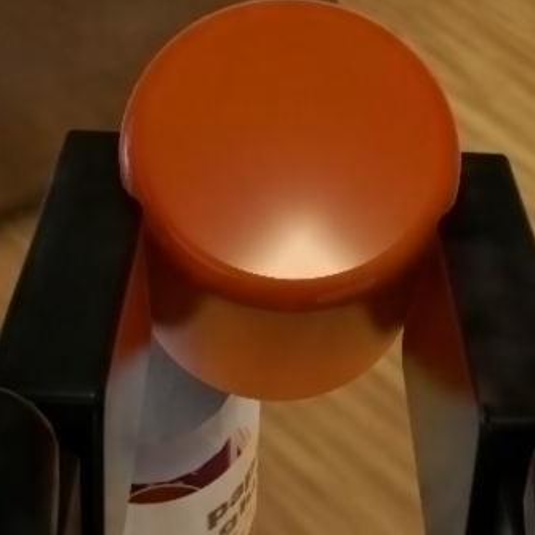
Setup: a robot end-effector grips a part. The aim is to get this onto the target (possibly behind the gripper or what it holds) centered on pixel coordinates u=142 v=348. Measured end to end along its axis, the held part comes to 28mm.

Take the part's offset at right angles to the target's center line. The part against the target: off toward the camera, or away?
toward the camera

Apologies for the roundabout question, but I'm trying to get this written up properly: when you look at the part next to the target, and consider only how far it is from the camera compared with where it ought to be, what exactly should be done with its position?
Move it farther from the camera

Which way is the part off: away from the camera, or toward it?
toward

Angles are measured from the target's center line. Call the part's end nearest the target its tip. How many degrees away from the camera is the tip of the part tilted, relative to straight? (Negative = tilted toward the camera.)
10°

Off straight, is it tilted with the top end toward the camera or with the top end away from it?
Top toward

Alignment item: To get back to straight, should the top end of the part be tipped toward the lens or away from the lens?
The top end should be tipped 10° away from the lens.

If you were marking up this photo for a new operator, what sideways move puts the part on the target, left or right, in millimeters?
Left, 13.3 mm

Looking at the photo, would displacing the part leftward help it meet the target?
Yes

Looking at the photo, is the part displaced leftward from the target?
No
